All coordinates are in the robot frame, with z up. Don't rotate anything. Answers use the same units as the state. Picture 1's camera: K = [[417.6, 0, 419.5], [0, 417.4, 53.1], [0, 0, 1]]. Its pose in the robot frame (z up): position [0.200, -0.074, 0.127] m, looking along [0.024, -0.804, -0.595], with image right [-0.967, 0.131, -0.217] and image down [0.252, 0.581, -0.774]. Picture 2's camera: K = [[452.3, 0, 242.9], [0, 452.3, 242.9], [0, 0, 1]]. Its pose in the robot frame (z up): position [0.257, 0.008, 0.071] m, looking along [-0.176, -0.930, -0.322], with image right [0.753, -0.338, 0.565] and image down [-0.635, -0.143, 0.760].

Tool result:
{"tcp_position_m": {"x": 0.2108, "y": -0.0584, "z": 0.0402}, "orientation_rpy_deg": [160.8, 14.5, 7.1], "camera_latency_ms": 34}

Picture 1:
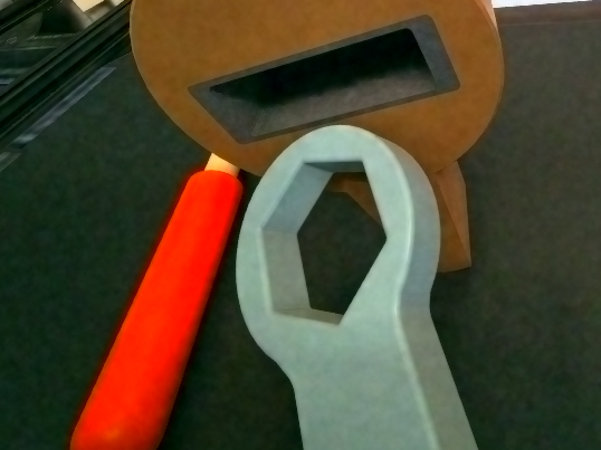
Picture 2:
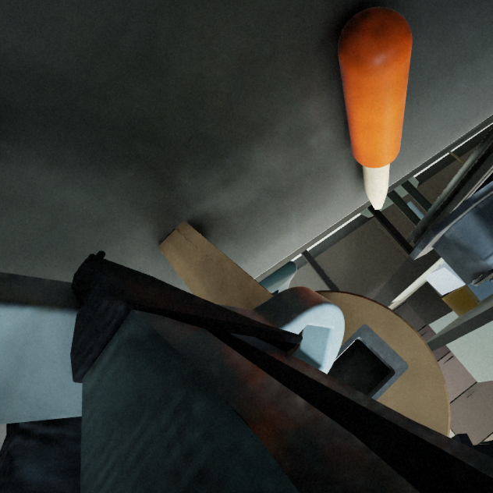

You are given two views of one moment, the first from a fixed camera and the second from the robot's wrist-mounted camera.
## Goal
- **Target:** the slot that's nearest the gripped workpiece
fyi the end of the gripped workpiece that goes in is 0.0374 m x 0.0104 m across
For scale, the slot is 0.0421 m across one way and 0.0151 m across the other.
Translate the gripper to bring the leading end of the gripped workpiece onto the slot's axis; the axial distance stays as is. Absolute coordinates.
{"x": 0.2043, "y": -0.0574, "z": 0.0528}

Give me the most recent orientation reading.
[160.8, 14.5, 7.1]
